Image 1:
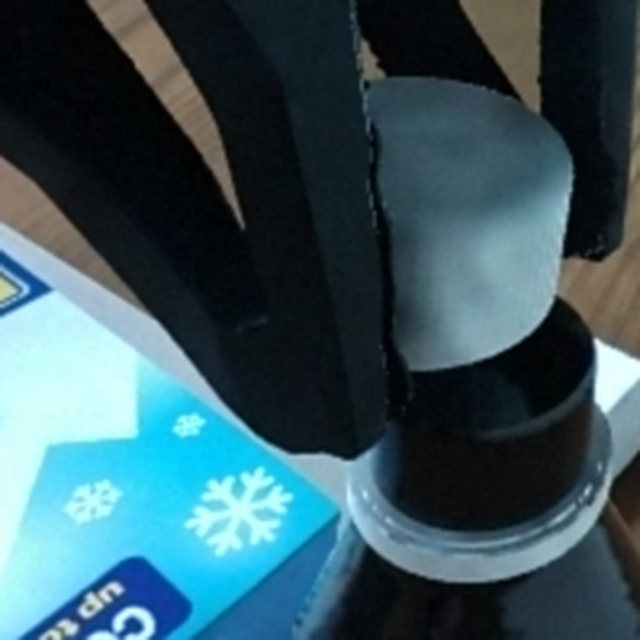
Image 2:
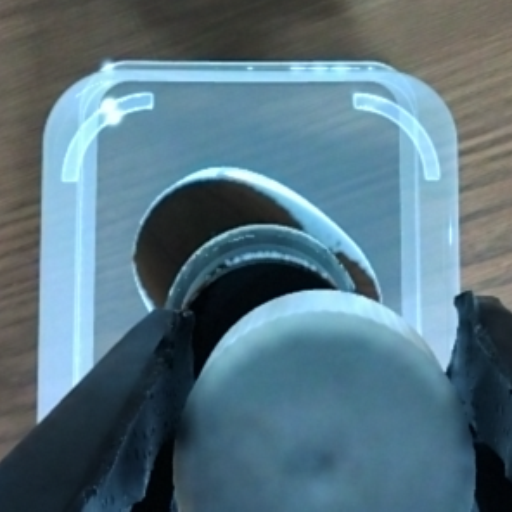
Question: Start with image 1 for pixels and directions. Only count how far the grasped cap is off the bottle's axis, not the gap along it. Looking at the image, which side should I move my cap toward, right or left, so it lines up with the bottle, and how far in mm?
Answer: Right, 7.7 mm
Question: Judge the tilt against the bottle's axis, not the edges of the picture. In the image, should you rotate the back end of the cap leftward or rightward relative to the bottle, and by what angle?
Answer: Leftward, 6°
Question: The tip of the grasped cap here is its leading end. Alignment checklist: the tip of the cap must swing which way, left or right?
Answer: right
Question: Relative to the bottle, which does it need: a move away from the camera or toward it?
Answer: away
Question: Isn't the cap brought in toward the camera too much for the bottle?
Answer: Yes
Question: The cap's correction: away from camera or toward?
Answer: Away from the camera.
